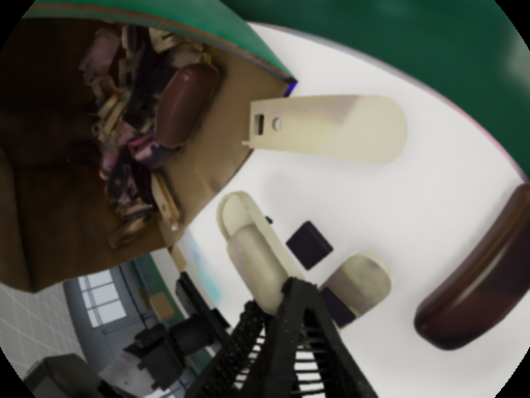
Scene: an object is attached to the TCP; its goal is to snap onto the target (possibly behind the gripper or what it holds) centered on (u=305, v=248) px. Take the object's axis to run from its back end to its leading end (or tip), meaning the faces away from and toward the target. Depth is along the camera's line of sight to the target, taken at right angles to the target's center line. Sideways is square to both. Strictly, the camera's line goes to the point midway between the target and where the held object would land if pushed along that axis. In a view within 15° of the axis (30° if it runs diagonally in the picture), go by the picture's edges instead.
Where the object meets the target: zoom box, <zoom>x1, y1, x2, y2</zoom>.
<zoom>200, 118, 480, 398</zoom>
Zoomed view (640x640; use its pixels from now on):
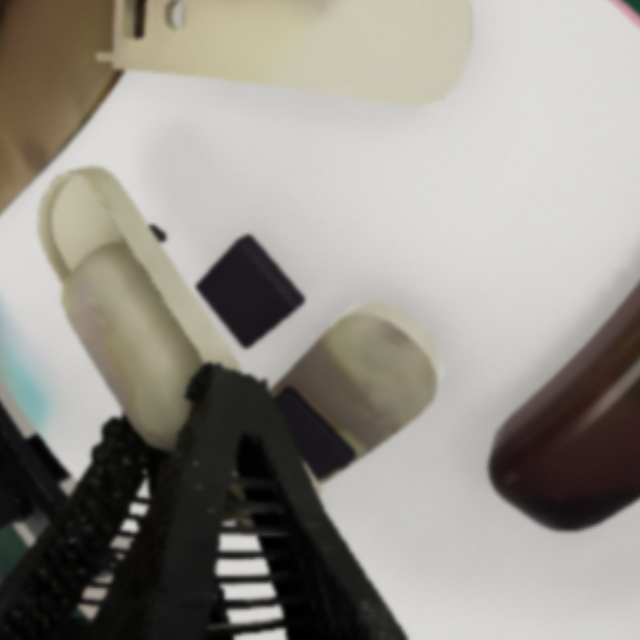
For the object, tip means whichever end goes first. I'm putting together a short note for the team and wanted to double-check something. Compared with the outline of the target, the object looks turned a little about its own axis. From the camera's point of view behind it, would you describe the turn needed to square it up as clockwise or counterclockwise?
Counterclockwise
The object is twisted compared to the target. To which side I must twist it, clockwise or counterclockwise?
Counterclockwise
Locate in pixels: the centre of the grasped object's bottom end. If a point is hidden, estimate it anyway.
(177, 358)
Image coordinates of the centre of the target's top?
(241, 297)
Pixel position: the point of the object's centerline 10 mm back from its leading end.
(150, 376)
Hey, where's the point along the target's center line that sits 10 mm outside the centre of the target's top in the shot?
(222, 310)
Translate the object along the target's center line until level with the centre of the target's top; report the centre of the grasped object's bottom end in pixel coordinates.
(249, 308)
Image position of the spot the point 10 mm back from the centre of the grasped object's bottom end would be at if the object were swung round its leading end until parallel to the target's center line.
(150, 376)
